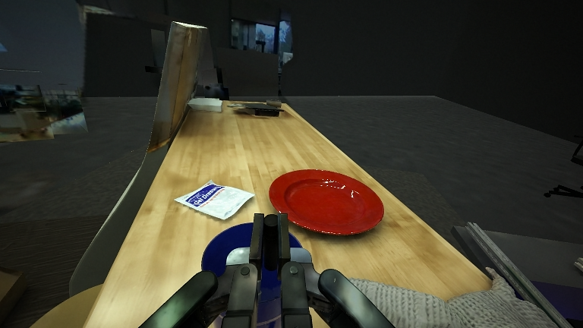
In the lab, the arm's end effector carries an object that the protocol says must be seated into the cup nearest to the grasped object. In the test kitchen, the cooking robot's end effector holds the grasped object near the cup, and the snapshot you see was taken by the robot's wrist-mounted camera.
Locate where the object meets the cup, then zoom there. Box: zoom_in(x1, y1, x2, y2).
zoom_in(140, 48, 420, 328)
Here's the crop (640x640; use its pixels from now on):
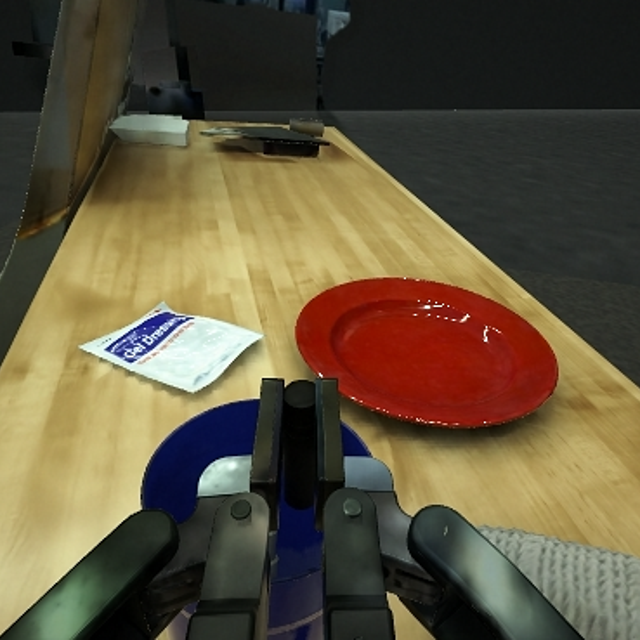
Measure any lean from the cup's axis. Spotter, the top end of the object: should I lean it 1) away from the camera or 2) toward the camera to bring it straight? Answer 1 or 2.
1
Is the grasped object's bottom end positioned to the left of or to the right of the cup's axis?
right
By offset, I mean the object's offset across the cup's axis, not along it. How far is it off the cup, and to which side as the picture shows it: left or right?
13.6 mm to the right
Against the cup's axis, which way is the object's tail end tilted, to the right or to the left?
left
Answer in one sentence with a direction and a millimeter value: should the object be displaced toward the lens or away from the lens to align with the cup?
It should be displaced 20.1 mm away from the lens.
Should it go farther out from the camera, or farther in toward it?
Farther out from the camera, 20.1 mm.
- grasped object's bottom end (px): (301, 493)
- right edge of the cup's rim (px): (375, 476)
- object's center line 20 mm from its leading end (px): (301, 455)
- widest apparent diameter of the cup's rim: 230 px
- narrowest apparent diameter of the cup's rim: 178 px
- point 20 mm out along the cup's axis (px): (266, 432)
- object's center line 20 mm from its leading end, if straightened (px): (305, 448)
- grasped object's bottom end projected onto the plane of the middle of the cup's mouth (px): (299, 519)
